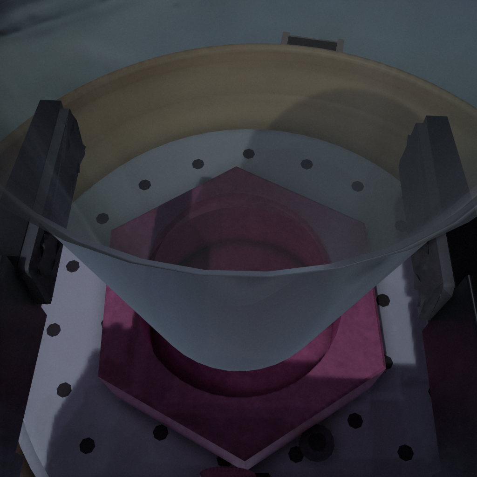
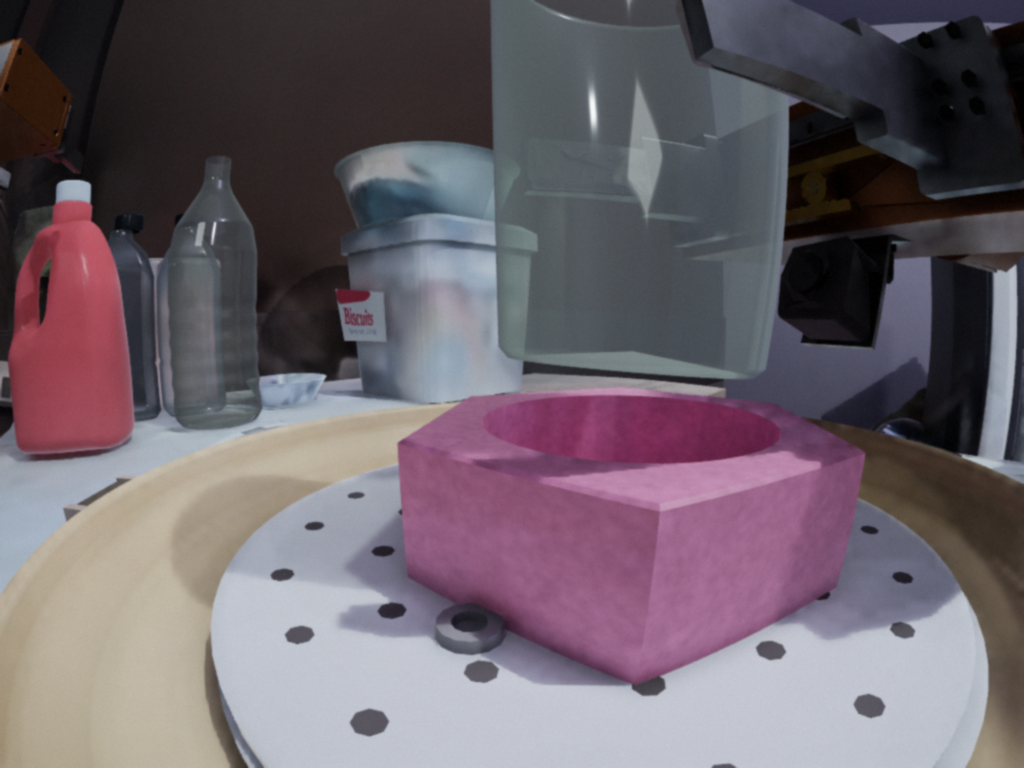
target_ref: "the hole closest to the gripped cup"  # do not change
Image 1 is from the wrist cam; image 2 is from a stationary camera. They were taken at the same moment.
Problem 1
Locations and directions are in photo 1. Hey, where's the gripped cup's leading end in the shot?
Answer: (239, 277)

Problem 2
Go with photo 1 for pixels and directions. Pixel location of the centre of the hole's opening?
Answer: (240, 294)

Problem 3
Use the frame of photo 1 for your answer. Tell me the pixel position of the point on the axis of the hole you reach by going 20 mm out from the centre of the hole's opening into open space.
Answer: (239, 267)

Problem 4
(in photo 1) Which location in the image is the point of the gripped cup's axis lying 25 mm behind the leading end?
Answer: (239, 245)

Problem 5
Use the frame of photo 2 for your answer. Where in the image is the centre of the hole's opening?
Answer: (631, 419)

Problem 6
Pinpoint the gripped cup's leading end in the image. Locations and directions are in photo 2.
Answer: (631, 366)

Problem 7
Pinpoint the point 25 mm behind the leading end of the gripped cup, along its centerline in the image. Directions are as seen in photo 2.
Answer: (638, 248)

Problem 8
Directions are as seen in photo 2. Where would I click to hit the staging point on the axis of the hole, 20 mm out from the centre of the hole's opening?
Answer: (634, 325)

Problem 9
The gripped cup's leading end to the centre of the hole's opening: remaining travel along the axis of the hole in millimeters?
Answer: 11 mm

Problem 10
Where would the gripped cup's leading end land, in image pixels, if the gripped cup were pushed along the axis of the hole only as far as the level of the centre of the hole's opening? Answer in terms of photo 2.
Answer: (629, 419)

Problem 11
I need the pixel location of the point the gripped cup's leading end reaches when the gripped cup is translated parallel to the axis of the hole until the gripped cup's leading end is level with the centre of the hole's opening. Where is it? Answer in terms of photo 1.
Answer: (239, 292)

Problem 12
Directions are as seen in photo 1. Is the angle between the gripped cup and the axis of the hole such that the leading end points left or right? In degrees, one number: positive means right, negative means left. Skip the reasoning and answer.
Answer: -1

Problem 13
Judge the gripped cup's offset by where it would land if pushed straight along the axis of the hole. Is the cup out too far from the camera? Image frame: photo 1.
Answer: Yes

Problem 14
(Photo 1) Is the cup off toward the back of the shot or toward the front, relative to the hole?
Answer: Toward the back

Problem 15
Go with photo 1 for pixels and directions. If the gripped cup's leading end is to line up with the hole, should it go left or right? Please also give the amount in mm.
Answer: 0 mm

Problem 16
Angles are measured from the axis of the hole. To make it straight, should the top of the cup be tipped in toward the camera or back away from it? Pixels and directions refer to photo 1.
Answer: It should be tipped 4 degrees back away from the camera.

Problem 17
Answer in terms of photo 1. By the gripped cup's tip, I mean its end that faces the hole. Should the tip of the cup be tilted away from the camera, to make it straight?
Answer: No

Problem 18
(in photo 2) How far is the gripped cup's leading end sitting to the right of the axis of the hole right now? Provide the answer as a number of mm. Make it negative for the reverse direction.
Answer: 0
